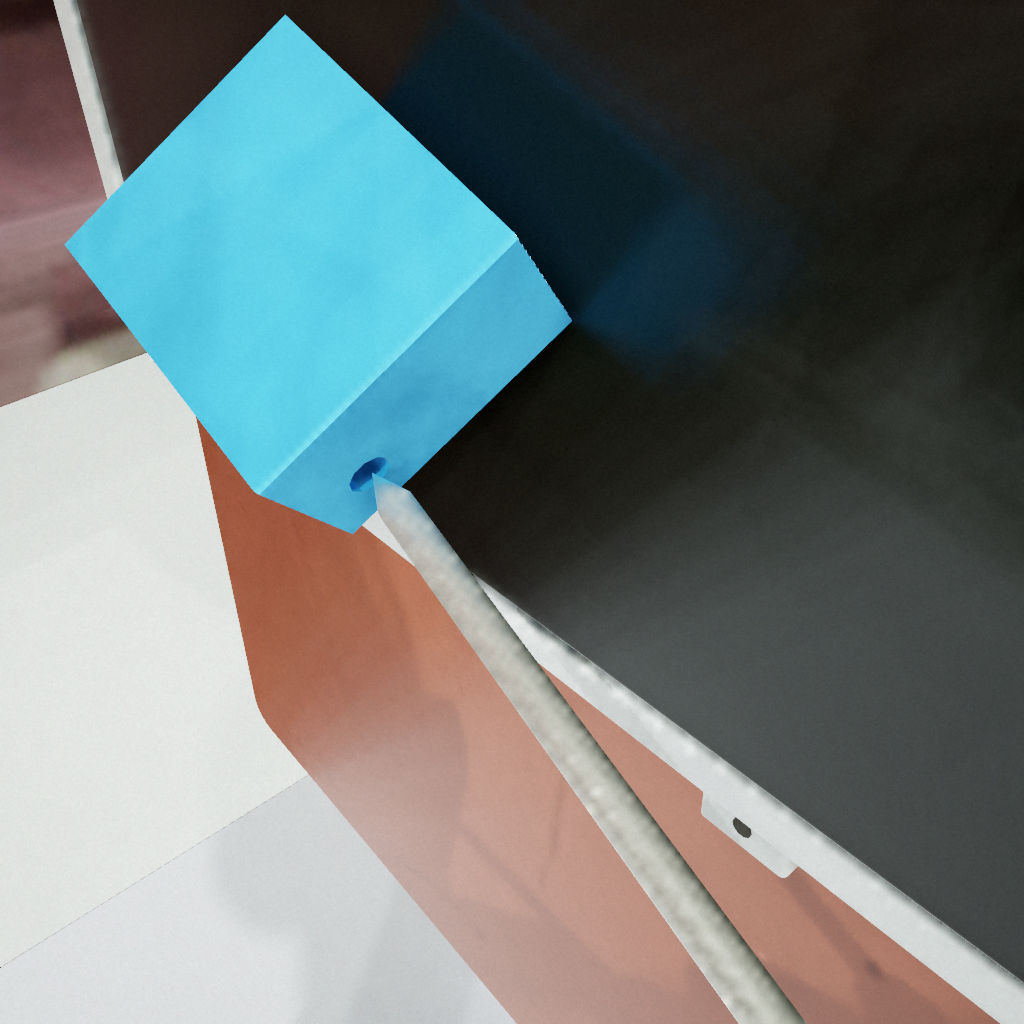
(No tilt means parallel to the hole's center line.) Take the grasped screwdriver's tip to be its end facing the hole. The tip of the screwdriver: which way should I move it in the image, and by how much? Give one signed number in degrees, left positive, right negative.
3°
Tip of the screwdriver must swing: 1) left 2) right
1
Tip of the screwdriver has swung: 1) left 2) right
2
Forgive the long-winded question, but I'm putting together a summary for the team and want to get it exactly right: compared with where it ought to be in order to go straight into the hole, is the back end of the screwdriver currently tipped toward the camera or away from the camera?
Toward
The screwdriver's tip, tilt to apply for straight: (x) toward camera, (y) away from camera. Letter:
x
